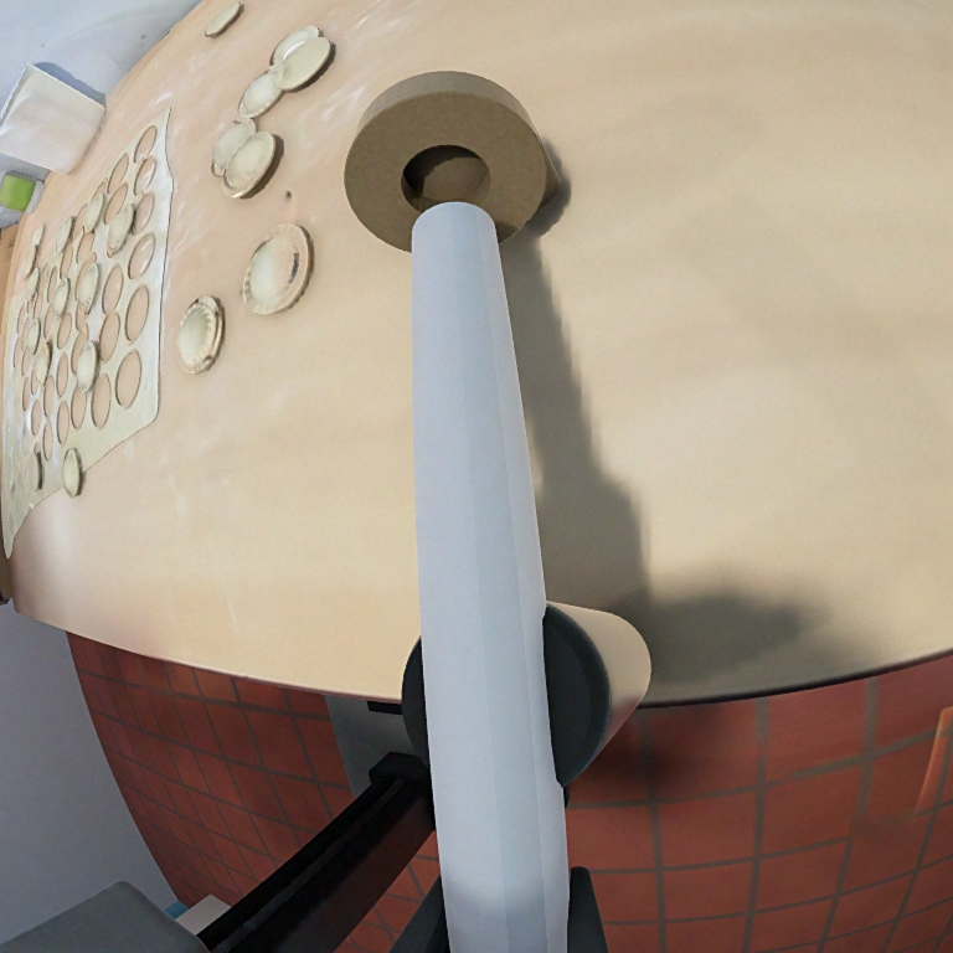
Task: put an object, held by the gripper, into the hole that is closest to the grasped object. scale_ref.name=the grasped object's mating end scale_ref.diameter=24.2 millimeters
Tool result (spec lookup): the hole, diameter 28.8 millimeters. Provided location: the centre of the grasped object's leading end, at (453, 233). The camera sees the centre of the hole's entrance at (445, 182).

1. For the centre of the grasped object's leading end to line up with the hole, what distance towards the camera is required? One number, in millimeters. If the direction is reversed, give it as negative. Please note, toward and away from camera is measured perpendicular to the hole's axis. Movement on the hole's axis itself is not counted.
4.1
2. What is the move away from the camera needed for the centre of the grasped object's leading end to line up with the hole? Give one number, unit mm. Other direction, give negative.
-4.1
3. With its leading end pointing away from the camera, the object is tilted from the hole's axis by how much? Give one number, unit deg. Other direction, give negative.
-3.4
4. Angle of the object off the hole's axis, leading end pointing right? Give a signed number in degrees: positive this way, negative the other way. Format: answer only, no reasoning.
-0.8
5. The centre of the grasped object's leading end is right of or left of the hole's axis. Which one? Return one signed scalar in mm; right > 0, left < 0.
1.6
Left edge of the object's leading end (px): (412, 236)
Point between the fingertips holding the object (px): (518, 875)
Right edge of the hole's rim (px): (491, 181)
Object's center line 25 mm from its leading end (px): (458, 293)
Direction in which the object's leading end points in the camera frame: [-0.08, -0.93, 0.36]
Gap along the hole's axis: 23.6 mm
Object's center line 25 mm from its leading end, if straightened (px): (456, 289)
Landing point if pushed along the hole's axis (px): (451, 193)
